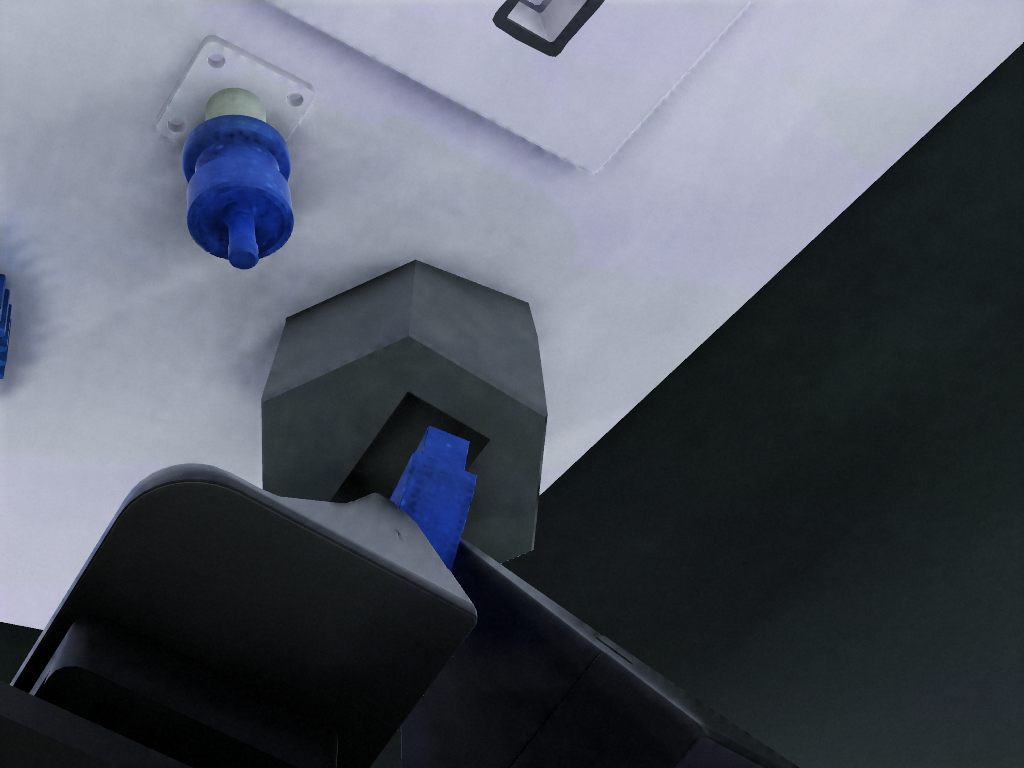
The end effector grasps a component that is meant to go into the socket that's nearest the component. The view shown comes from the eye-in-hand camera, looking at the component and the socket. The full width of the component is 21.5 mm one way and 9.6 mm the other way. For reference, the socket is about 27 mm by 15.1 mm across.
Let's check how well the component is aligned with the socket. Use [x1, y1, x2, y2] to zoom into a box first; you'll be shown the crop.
[180, 330, 610, 760]
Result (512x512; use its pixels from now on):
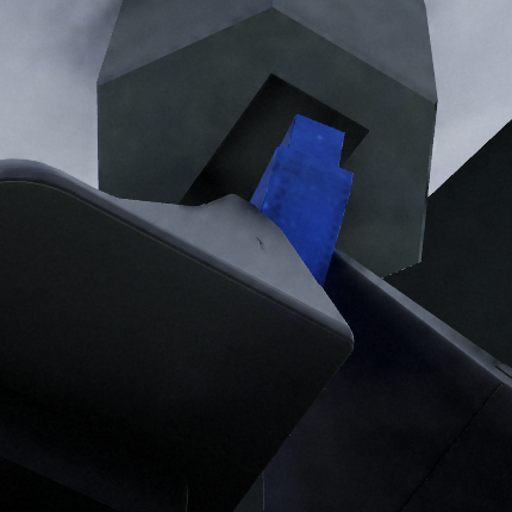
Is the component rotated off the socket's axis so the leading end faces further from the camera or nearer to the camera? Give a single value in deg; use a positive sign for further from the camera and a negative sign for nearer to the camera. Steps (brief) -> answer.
Leading end at x=292, y=175
10 mm back along its center line: x=282, y=227
If it were straight, that would be at x=290, y=218
The difference has a component of 9.8 px further from the camera
At about 6.99 px/mm, that's 9.8 / 6.99 = 1.4 mm
Its rear end leans asin(1.4 / 10) = 8° that way, so its leading end points nearer to the camera
Answer: -8
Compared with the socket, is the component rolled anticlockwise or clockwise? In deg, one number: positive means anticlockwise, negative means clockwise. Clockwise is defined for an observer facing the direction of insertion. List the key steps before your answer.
Across its leading end, its midline runs from x=268, y=166 to x=316, y=185
Matched to the socket, that would run from x=271, y=163 to x=314, y=188
So it's rolled about 10° anticlockwise
Answer: 10
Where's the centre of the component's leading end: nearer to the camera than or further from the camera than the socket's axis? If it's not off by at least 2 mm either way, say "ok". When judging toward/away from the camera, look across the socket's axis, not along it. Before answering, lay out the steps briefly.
Leading end at x=292, y=175, socket at x=264, y=177
Gap along the axis ≈ 5.9 mm
Pushed straight in, it lands at x=294, y=152
Its miss has a component of 26.9 px nearer to the camera
Scale that way ≈ 6.59 px/mm
Offset = 26.9 / 6.59 = 4.1 mm
Answer: nearer
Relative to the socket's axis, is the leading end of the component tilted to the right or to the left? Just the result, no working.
right
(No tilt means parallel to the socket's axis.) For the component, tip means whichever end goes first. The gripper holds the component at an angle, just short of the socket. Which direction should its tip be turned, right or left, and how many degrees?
Left, 5 degrees
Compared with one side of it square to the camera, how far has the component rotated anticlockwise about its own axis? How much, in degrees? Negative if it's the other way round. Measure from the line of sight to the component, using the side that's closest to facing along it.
-13
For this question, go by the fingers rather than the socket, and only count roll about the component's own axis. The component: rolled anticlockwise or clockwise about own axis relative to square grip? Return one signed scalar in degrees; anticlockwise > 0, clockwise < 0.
10
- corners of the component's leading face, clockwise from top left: x=296, y=113, x=345, y=132, x=289, y=234, x=243, y=217
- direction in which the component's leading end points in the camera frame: [0.07, -0.56, 0.82]
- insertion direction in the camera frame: [-0.04, -0.45, 0.89]
